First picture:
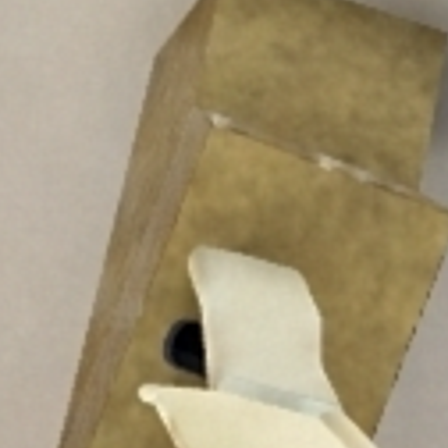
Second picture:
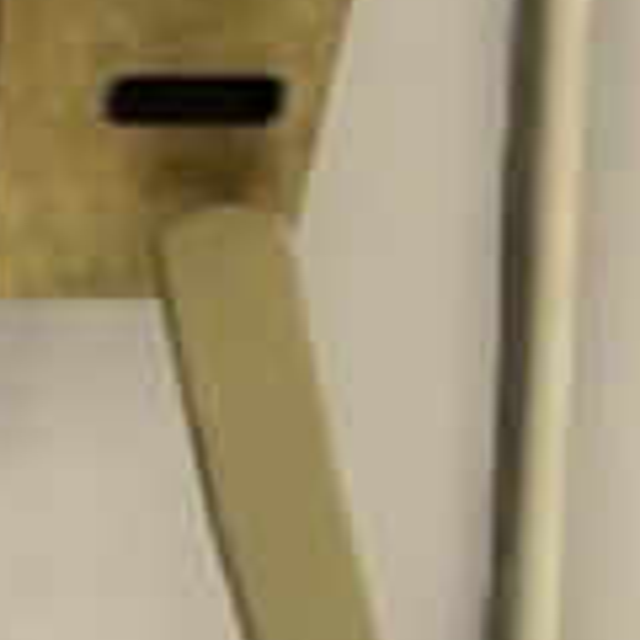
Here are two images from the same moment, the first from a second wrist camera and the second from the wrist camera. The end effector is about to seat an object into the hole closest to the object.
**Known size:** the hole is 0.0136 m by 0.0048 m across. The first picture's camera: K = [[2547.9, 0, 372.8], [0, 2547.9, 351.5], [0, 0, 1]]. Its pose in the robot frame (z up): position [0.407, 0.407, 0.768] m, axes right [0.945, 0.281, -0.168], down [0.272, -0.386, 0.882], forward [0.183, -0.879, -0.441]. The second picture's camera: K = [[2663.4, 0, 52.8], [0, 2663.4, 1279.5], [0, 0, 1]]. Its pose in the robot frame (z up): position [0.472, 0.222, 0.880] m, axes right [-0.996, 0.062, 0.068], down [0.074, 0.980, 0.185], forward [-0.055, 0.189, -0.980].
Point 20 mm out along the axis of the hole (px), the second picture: (225, 298)
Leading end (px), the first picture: (244, 269)
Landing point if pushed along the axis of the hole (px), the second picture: (211, 190)
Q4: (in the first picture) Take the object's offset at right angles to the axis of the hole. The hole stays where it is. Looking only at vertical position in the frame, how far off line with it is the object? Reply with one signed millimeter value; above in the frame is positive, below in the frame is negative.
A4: +9.9 mm
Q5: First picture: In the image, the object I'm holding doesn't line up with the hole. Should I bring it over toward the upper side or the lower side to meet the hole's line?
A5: lower
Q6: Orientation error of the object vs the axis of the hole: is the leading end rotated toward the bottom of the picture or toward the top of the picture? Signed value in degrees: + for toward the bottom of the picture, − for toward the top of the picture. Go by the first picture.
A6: -1
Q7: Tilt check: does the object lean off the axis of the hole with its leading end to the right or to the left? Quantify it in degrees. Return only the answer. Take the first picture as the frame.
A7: Right, 1°
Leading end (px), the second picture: (214, 210)
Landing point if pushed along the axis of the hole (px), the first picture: (242, 267)
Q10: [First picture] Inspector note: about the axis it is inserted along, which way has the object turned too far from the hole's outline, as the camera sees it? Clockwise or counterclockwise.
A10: counterclockwise
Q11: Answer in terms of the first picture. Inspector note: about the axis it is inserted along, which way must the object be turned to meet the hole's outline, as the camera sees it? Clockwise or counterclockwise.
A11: clockwise
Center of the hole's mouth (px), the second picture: (194, 100)
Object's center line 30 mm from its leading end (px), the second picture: (264, 500)
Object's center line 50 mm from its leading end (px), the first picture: (289, 350)
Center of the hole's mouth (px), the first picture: (235, 362)
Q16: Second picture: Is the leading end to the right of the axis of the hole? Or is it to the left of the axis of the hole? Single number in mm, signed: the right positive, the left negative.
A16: 0.2
